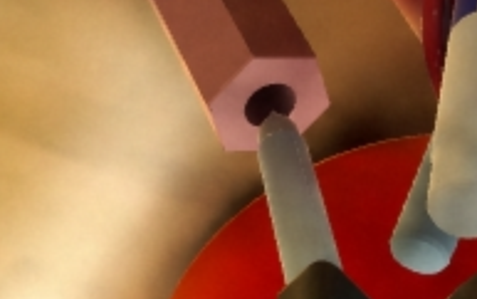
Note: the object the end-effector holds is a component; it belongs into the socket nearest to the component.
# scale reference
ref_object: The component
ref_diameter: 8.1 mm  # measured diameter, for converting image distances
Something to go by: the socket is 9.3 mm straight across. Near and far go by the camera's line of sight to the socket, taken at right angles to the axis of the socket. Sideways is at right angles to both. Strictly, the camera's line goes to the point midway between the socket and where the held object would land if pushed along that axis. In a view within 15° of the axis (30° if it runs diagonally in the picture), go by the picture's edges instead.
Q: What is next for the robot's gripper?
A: Swing the component's rear end 7° to the right and 18° away from the viewer, pivoting on its leading end. Then guide it straight in.
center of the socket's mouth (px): (270, 105)
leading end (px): (272, 112)
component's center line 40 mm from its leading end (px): (304, 239)
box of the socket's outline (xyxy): [244, 83, 296, 127]
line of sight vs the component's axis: 28°
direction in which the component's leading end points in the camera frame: [-0.13, -0.54, 0.83]
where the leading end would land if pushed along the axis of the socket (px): (269, 107)
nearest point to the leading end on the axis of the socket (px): (273, 110)
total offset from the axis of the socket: 0 mm
